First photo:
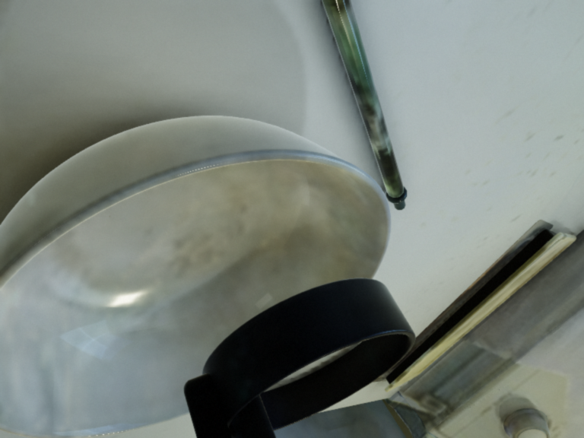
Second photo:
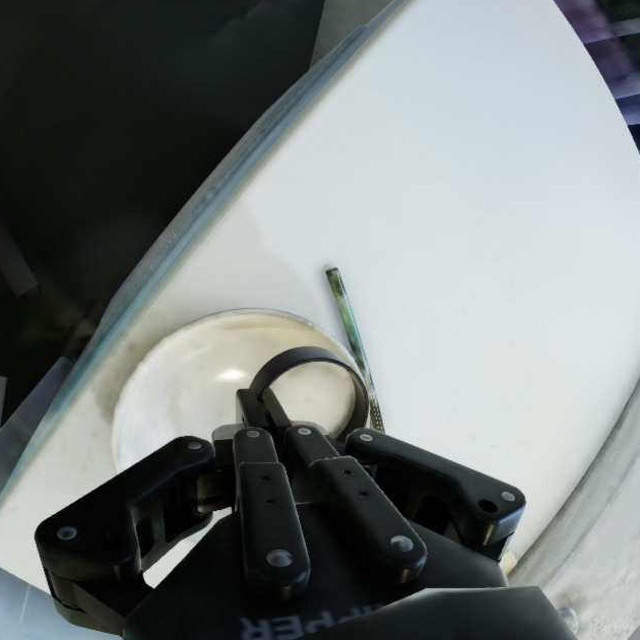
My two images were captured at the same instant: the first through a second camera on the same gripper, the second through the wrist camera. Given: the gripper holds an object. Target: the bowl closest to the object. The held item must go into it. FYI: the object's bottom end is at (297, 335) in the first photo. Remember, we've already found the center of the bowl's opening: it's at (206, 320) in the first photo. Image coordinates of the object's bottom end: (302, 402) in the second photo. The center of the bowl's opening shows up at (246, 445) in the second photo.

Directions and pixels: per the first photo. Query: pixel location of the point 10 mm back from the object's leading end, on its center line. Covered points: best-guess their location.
(315, 371)
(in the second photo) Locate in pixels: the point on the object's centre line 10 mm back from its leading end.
(309, 412)
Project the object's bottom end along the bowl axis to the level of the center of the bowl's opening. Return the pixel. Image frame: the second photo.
(277, 379)
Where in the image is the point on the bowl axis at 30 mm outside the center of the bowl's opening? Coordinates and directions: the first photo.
(244, 401)
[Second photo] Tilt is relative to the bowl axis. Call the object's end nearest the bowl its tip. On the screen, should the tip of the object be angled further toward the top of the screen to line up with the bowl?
No
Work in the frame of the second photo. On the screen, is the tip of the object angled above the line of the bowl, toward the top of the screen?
Yes
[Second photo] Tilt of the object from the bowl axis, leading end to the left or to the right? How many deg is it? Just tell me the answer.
2.8 degrees right
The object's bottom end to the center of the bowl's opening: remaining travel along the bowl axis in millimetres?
33.5 mm
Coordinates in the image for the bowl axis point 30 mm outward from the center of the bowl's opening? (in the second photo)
(263, 473)
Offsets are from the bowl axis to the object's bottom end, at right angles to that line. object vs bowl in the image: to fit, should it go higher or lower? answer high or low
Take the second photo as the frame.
low
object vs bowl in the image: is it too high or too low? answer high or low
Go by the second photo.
high
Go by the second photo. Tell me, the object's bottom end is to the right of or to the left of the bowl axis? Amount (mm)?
13.6 mm right
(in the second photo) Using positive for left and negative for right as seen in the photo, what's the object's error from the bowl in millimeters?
-13.6 mm
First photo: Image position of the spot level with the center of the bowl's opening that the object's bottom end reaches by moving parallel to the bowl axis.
(241, 240)
